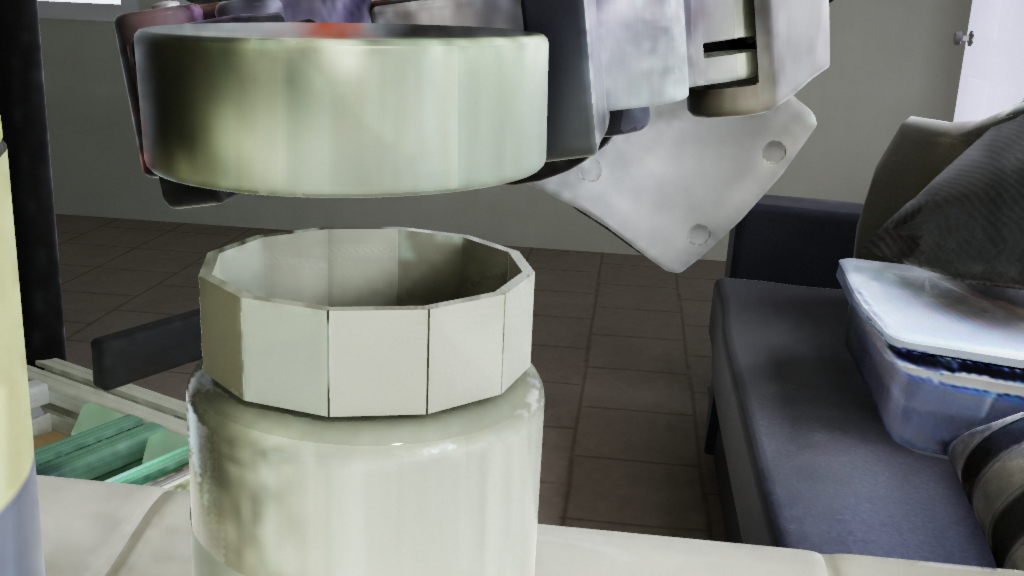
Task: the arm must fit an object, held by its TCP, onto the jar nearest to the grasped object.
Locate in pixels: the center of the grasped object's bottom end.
(350, 161)
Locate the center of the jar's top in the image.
(368, 262)
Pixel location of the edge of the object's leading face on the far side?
(351, 134)
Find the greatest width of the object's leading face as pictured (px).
399 px
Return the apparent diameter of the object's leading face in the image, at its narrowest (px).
66 px
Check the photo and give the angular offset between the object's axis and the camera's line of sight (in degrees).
81 deg
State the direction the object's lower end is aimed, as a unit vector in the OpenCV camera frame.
[-0.02, 0.96, 0.28]
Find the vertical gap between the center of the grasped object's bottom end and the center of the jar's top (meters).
0.012 m
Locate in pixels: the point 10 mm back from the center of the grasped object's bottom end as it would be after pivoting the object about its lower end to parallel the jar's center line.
(350, 70)
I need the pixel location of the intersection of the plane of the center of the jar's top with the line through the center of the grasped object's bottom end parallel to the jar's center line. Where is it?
(350, 264)
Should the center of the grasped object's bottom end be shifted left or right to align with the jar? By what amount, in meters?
Right, 0.002 m
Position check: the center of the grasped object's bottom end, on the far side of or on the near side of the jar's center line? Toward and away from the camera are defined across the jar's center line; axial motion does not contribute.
Near side
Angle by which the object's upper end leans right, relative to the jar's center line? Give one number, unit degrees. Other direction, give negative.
-1
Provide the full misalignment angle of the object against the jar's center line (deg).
1 deg
